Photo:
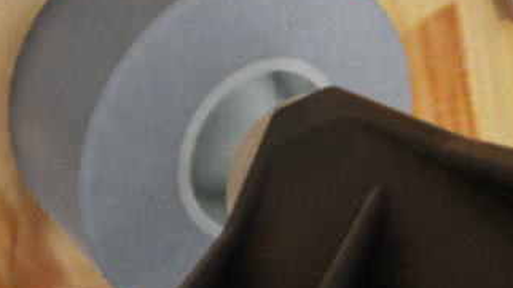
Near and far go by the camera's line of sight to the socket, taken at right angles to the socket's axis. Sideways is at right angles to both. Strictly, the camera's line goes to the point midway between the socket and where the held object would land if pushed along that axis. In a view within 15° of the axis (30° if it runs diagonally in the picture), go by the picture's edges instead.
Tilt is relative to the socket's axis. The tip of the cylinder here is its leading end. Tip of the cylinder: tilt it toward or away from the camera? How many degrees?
Toward, 8.7°
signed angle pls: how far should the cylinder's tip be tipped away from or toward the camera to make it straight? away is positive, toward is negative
-8.7°
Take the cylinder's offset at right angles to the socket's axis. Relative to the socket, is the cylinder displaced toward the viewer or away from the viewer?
Toward the viewer
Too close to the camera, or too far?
Too close.
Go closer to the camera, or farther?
Farther.
